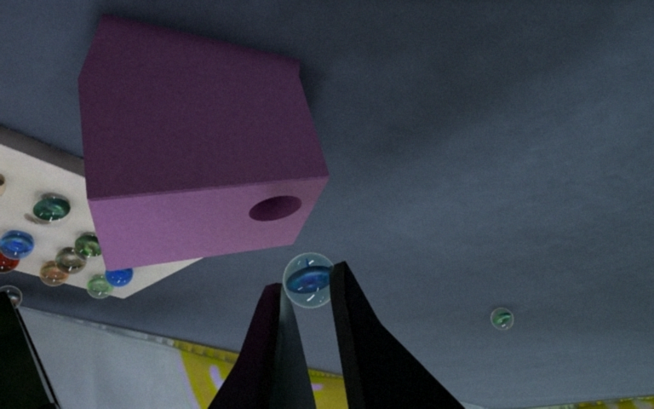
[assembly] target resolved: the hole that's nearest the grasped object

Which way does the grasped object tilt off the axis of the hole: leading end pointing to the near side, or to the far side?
Far side

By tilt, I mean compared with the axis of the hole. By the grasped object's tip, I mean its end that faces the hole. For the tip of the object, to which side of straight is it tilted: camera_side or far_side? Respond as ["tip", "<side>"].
["tip", "far_side"]

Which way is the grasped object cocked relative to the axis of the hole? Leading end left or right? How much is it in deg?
1° right

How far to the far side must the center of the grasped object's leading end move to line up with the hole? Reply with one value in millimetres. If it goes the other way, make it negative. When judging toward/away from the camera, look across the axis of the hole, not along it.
-3.1

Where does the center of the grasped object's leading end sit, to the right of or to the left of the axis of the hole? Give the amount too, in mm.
4.2 mm right

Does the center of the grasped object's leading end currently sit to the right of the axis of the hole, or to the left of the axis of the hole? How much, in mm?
4.2 mm right

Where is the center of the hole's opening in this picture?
(275, 208)

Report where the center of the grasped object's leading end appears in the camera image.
(304, 258)

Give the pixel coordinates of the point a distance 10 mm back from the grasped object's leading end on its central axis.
(313, 290)

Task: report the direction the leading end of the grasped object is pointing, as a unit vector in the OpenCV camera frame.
[-0.24, -0.74, 0.63]

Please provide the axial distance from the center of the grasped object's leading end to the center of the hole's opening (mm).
14.5

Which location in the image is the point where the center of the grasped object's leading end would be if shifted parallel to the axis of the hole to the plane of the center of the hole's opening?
(291, 209)

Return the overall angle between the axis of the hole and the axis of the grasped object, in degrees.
16
